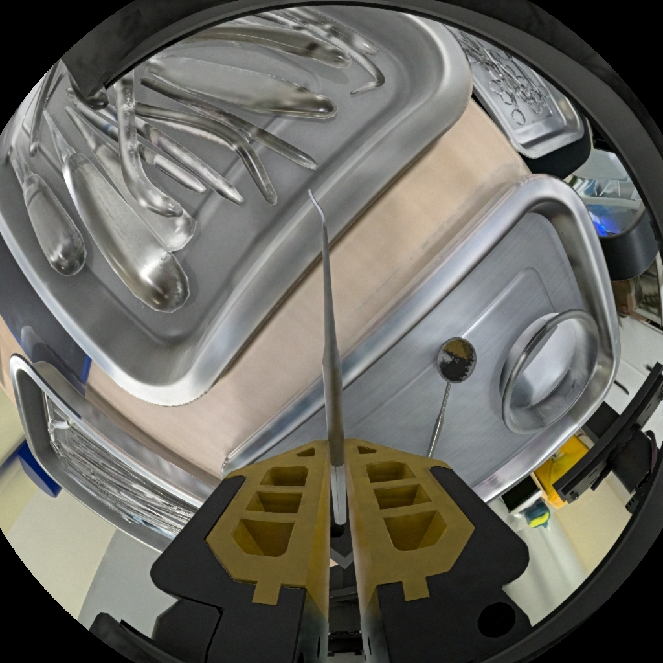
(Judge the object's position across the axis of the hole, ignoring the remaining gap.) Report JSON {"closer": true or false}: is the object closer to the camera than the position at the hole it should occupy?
{"closer": true}
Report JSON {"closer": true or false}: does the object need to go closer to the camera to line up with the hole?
{"closer": false}
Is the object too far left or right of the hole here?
right
